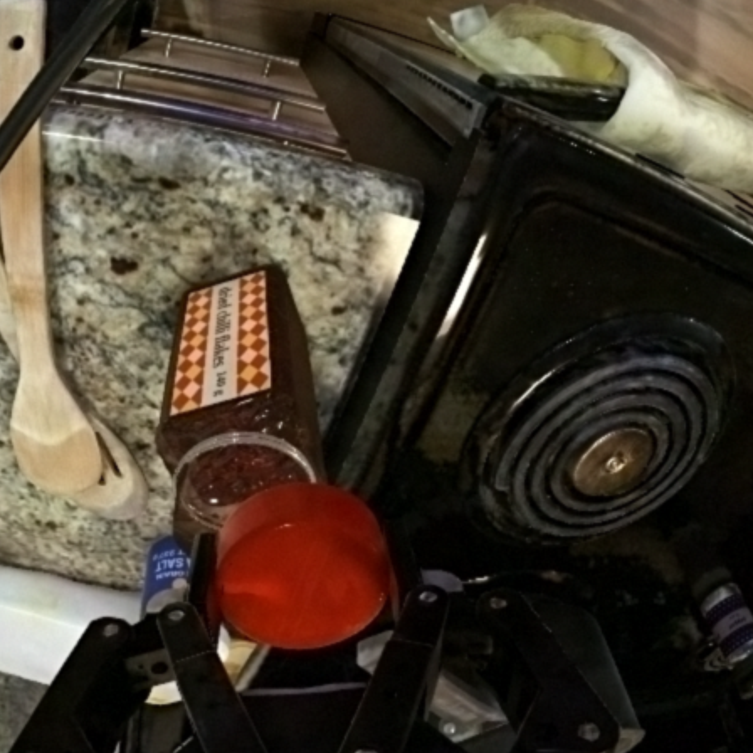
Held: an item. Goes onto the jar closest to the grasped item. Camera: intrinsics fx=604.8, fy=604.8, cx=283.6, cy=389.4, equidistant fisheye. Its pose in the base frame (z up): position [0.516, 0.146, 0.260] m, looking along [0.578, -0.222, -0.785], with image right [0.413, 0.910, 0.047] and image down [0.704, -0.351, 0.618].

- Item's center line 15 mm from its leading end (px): (302, 578)
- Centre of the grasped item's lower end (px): (300, 550)
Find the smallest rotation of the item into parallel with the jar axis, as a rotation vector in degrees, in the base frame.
[5, 15, 0]
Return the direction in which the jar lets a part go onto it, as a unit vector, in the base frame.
[0.00, 0.00, -1.00]
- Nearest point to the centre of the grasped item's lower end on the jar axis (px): (244, 552)
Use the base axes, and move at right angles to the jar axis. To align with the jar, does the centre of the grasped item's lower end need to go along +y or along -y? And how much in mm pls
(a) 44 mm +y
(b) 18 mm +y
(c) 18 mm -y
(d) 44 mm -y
c
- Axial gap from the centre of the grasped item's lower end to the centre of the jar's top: 8 mm
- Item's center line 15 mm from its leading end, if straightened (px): (303, 586)
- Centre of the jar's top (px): (244, 534)
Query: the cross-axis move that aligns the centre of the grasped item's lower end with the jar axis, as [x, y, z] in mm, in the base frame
[-7.8, -17.6, 0.0]
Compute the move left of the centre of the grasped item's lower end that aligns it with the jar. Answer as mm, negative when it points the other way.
19
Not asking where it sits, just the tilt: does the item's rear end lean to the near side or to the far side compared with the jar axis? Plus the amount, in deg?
16 degrees to the near side
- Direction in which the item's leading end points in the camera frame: [-0.02, -0.37, 0.93]
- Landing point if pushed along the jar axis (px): (298, 532)
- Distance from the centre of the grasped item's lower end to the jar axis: 19 mm
